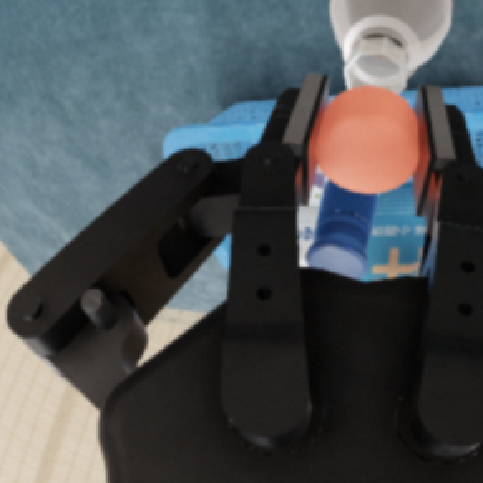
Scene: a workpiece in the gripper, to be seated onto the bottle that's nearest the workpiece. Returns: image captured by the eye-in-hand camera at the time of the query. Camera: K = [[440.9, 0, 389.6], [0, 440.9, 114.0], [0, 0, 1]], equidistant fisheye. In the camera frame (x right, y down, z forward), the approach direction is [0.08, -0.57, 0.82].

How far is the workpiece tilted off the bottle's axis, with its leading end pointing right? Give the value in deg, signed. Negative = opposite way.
-4
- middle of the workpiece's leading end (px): (370, 124)
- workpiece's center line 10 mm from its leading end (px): (368, 144)
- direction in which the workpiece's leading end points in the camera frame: [0.02, -0.57, 0.82]
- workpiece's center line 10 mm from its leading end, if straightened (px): (366, 144)
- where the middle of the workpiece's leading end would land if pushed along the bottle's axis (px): (379, 74)
